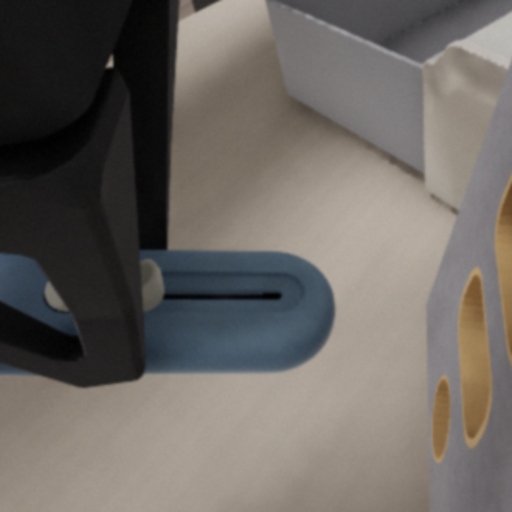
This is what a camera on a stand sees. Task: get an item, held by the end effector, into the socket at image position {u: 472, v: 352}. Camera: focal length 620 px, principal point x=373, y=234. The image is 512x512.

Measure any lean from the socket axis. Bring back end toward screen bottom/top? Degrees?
Toward screen top, 7°

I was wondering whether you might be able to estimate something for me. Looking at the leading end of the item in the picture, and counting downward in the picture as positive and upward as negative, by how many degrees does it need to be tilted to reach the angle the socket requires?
+7°

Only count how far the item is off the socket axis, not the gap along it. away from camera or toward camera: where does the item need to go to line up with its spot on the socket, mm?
toward camera, 16 mm

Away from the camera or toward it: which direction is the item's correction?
Toward the camera.

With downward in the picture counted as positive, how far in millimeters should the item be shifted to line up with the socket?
+6 mm

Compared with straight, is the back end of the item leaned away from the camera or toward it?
Toward the camera

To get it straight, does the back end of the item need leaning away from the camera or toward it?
Away from the camera
